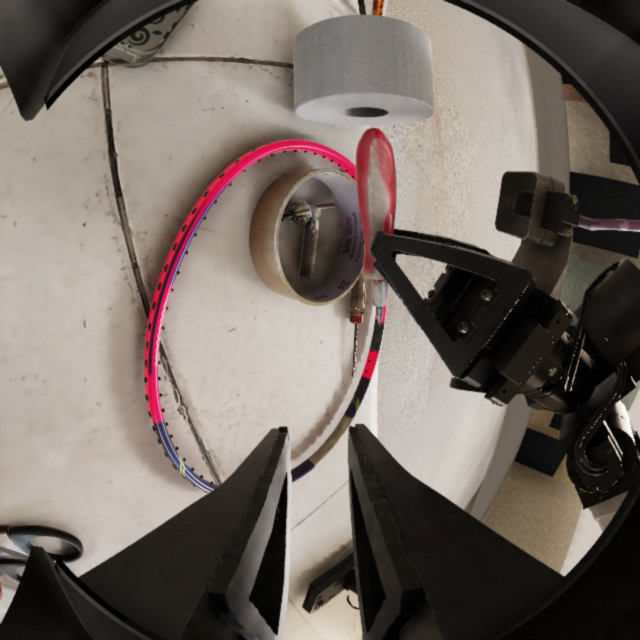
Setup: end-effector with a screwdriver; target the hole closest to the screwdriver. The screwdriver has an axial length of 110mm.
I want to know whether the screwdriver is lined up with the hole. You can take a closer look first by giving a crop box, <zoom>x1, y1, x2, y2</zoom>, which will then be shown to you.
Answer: <zoom>250, 0, 470, 220</zoom>
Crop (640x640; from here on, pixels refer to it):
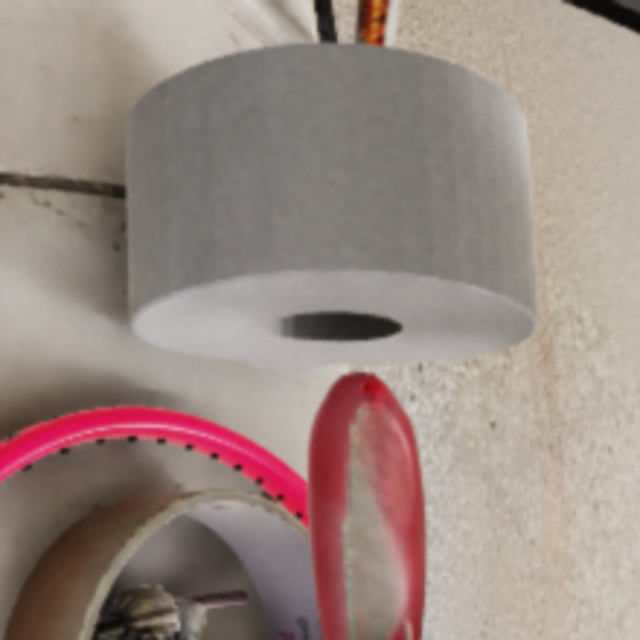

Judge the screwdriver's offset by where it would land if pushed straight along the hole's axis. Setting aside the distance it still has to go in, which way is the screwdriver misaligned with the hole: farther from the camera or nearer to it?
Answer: Nearer

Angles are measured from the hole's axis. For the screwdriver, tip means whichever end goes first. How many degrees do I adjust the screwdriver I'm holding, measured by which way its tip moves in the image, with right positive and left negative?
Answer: 3°

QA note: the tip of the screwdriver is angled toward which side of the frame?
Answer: Left
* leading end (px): (357, 373)
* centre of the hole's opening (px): (334, 327)
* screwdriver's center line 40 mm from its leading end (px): (370, 593)
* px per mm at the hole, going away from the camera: 1.2
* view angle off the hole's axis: 77 degrees

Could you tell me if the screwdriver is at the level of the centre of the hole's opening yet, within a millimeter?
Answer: no
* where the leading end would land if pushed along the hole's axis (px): (355, 308)
